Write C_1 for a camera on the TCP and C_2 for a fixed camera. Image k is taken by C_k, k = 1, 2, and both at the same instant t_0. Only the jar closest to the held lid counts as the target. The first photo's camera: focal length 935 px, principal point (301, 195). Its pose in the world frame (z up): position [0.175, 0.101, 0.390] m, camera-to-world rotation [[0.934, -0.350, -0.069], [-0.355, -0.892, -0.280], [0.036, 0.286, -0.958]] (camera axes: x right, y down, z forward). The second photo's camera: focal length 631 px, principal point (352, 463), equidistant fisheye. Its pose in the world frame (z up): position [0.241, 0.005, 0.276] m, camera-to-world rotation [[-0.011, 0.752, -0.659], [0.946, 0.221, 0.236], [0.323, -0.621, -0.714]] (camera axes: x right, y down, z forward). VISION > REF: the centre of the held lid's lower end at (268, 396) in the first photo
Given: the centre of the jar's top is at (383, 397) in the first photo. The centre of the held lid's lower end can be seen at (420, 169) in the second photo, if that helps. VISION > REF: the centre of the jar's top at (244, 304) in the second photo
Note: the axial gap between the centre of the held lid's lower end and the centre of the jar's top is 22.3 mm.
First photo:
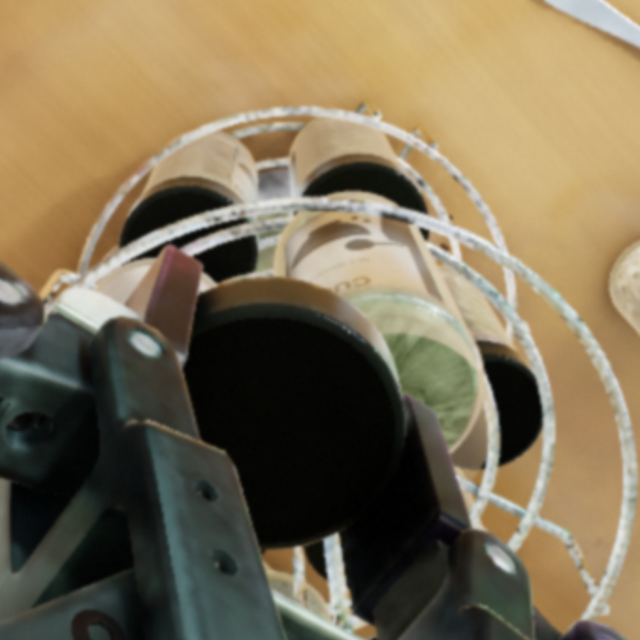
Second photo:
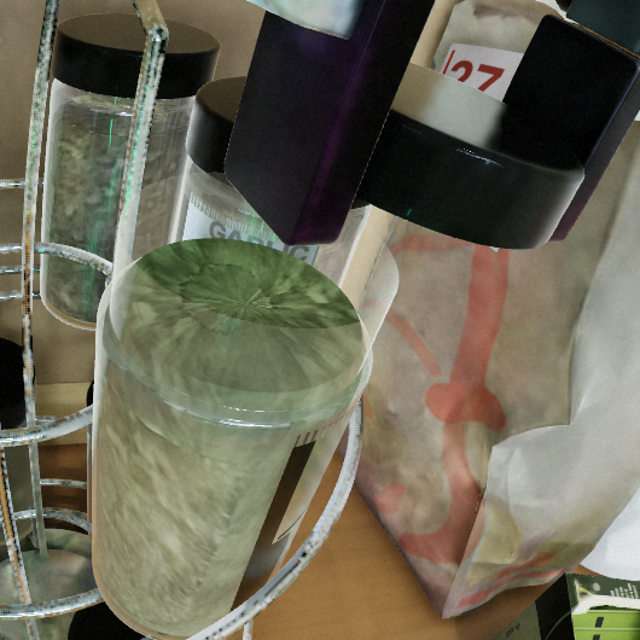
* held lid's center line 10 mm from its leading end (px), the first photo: (267, 426)
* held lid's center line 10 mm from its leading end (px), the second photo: (445, 114)
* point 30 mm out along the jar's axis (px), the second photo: (301, 117)
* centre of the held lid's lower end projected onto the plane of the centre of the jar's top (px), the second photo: (371, 280)
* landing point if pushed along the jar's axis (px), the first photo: (268, 341)
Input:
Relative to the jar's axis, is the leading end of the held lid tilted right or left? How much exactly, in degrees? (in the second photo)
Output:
left, 0.2°
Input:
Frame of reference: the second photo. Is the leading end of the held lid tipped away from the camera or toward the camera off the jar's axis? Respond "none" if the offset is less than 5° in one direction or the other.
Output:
none
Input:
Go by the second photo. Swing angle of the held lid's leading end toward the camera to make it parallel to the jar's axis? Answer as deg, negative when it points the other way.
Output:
-1.1
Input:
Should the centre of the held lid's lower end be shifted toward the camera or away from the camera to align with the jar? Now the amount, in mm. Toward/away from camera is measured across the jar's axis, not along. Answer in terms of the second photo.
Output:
toward, 19.4 mm
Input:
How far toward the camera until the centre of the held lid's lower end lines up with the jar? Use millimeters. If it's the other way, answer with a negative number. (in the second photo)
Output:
19.4
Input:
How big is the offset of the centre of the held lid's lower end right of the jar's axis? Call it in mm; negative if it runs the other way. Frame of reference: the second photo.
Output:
17.9
